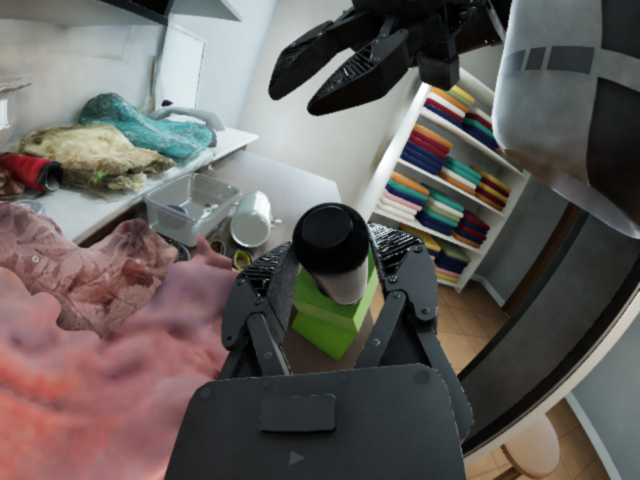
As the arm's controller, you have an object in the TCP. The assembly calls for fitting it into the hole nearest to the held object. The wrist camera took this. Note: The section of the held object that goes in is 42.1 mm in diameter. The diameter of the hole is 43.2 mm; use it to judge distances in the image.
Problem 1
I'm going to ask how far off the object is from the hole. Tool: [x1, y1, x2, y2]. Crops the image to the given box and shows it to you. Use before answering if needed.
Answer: [250, 150, 450, 350]
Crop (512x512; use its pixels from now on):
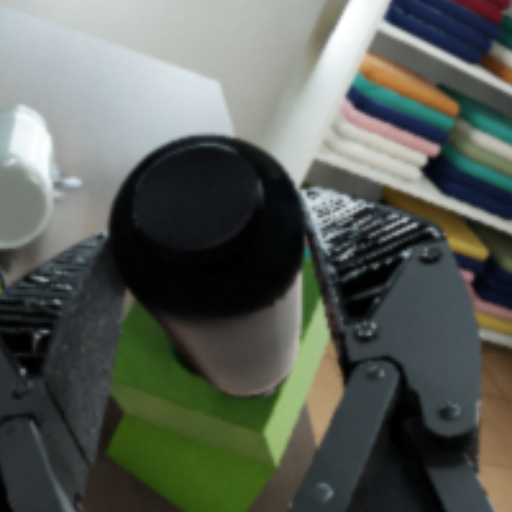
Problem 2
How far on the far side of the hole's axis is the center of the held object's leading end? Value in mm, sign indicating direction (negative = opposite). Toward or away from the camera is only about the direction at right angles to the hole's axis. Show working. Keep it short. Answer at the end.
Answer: Leading end at (248, 354), hole at (218, 330)
Gap along the axis ≈ 5.0 mm
Pushed straight in, it lands at (250, 359)
Its miss has a component of 38.4 px towards the camera
Scale that way ≈ 2.16 px/mm
Offset = 38.4 / 2.16 = 17.8 mm
=> -17.8
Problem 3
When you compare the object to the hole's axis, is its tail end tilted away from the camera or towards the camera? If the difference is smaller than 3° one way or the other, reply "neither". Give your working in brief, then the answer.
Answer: If it were straight, the object would be seen about 28° from end-on
It's seen about 17° from end-on
Its tail end leans 28 - 17 = 11° towards the camera, so its leading end points away from the camera
=> Towards
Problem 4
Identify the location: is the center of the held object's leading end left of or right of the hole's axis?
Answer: Right
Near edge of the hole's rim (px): (234, 374)
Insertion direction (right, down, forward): [0.23, 0.58, 0.78]
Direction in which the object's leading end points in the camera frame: [0.18, 0.43, 0.88]
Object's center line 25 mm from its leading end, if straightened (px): (237, 324)
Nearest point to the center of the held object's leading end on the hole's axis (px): (216, 324)
